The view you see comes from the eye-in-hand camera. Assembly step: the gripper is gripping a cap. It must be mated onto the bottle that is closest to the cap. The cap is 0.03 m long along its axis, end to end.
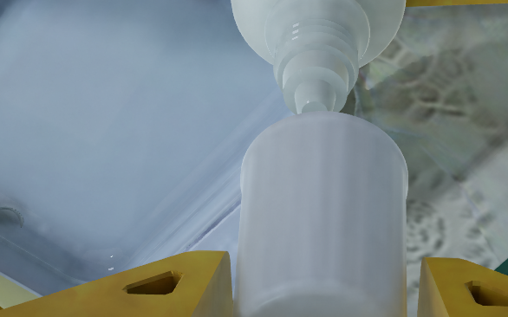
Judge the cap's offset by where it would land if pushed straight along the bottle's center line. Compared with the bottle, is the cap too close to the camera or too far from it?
Too close

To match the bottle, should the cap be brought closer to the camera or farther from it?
Farther

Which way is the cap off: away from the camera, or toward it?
toward

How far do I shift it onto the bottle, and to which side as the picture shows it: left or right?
2.1 mm to the left
